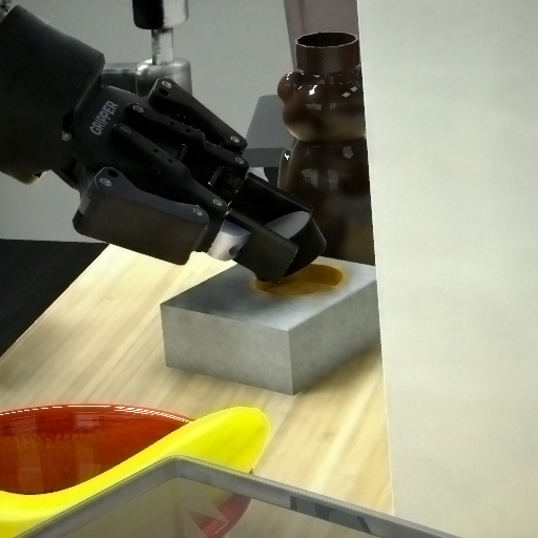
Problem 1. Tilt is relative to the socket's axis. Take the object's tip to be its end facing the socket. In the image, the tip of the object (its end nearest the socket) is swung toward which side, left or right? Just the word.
right
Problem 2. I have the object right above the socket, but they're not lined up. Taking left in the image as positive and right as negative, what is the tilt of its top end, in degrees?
23°
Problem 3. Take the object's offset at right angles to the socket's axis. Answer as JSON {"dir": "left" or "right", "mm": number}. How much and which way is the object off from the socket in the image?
{"dir": "left", "mm": 3.0}
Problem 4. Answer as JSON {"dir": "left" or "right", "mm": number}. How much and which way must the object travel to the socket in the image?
{"dir": "right", "mm": 3.0}
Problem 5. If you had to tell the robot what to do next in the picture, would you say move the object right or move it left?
I'd say move it right.
